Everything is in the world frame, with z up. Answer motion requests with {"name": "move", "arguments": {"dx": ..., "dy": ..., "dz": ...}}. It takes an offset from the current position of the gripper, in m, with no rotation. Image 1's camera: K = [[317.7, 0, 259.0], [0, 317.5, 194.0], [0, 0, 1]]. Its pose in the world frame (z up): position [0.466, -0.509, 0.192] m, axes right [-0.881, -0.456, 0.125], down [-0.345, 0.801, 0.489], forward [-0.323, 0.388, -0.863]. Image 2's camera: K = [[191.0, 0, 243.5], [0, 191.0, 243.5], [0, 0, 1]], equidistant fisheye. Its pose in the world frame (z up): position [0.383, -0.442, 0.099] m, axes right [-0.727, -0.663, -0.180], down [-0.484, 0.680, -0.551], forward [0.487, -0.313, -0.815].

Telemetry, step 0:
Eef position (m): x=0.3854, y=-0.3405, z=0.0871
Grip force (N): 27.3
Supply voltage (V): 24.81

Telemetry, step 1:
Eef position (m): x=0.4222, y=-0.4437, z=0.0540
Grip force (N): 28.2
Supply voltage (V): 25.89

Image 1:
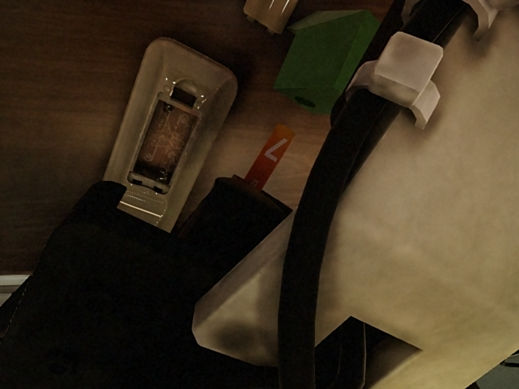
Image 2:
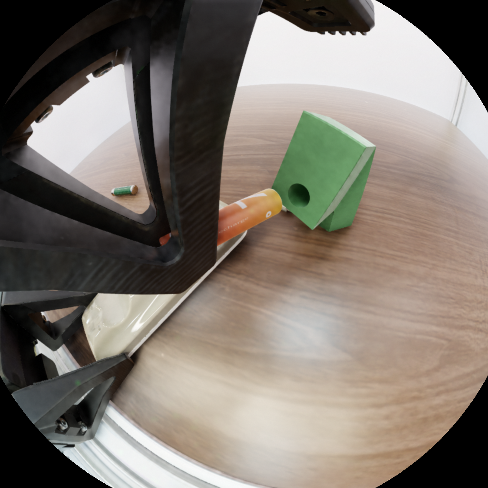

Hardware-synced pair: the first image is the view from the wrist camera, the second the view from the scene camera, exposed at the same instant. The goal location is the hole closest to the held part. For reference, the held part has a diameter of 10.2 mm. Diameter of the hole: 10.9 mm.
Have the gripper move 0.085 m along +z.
{"name": "move", "arguments": {"dx": 0.0000, "dy": 0.0000, "dz": 0.0850}}
